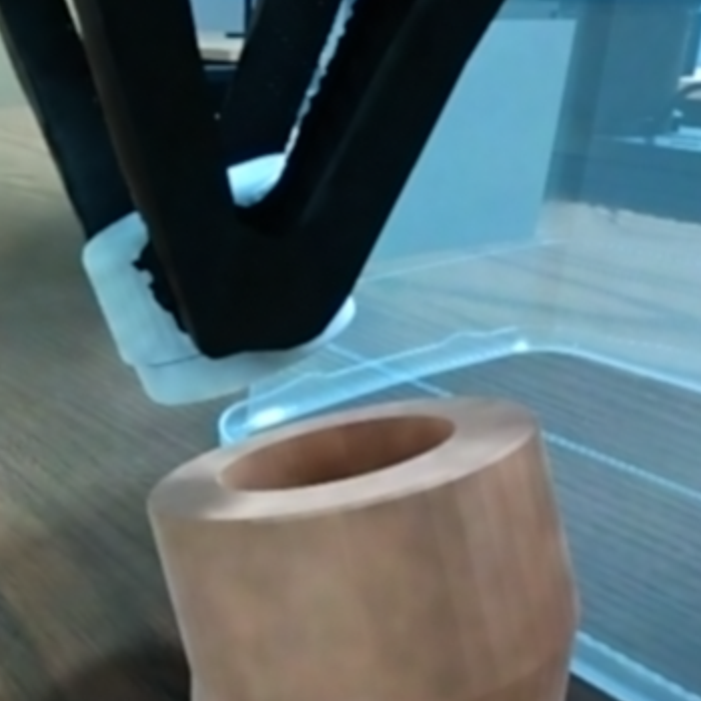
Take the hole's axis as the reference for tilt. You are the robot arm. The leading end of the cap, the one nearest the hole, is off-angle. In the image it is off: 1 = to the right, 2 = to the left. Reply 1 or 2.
1
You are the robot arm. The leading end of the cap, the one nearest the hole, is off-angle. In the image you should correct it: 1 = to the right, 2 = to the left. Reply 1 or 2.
2
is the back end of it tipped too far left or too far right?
left
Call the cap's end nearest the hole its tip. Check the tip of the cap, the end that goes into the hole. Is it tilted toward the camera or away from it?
Away from it
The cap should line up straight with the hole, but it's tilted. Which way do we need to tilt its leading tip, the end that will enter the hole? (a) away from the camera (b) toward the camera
b
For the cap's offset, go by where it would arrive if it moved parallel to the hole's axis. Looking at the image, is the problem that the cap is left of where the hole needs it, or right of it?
It's left of it.
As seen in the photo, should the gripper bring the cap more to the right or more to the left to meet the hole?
It should bring it more to the right.
